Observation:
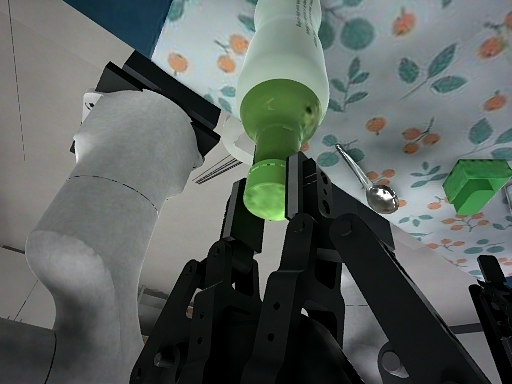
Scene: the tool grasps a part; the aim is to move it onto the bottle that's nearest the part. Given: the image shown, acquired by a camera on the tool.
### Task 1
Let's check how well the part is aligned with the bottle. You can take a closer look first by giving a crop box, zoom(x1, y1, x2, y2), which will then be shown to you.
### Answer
zoom(230, 130, 330, 230)
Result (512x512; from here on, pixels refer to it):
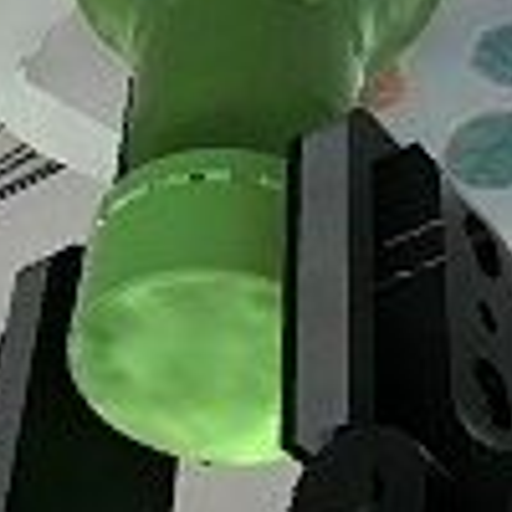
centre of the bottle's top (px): [240, 160]
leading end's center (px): [232, 255]
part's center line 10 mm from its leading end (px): [222, 327]
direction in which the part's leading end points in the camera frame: [0.14, -0.75, 0.65]
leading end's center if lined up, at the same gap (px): [233, 242]
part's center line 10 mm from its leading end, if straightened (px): [226, 330]
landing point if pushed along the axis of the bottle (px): [239, 173]
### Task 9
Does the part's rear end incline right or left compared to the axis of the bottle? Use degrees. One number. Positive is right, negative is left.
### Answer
-2
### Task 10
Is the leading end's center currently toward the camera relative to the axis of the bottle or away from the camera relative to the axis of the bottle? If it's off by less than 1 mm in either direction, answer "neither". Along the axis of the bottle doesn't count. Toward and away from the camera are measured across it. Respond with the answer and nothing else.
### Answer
away
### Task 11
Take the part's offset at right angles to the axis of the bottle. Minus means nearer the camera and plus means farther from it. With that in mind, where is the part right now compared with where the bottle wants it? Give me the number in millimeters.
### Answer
+2.0 mm
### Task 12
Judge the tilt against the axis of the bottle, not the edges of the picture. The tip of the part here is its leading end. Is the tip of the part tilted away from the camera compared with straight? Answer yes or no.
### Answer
yes
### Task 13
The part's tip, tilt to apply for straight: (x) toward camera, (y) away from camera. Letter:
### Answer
x
